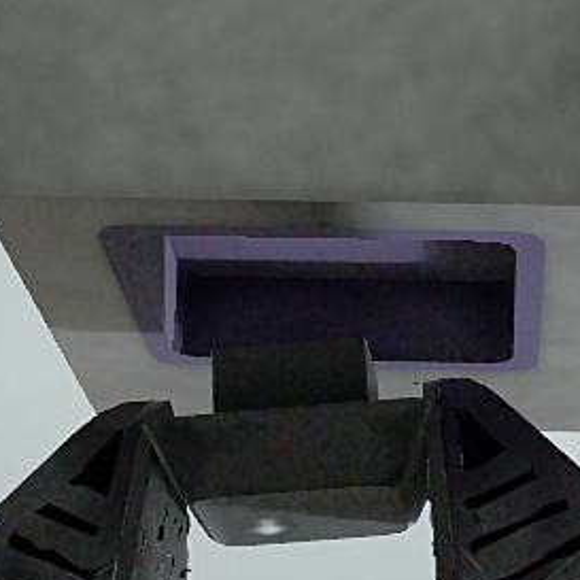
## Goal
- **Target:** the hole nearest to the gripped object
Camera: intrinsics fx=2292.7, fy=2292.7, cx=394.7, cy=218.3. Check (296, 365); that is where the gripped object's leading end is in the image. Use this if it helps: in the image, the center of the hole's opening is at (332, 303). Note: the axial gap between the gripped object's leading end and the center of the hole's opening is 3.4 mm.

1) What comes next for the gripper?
Tilt the gripped object's rear end 5.6° left, pivoting on its leading end. Twist it 2.1° clockwise, as seen from its rear end. Shift the gripped object 2.2 mm right and 3.0 mm toward the camera. Then guide it straight in.
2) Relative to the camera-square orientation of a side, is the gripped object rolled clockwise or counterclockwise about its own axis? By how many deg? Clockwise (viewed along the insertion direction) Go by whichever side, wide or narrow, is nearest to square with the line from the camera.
counterclockwise, 5.8°
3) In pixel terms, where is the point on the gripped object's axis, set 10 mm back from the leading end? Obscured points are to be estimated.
(303, 514)
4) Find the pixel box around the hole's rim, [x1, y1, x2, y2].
[125, 234, 516, 364]
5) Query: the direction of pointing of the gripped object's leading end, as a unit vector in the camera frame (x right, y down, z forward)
[-0.06, -0.93, 0.35]
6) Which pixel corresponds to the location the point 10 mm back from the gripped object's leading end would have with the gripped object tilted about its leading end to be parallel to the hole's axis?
(288, 514)
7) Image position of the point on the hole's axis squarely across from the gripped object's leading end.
(330, 353)
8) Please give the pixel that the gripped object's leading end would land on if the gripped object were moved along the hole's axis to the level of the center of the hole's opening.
(299, 317)
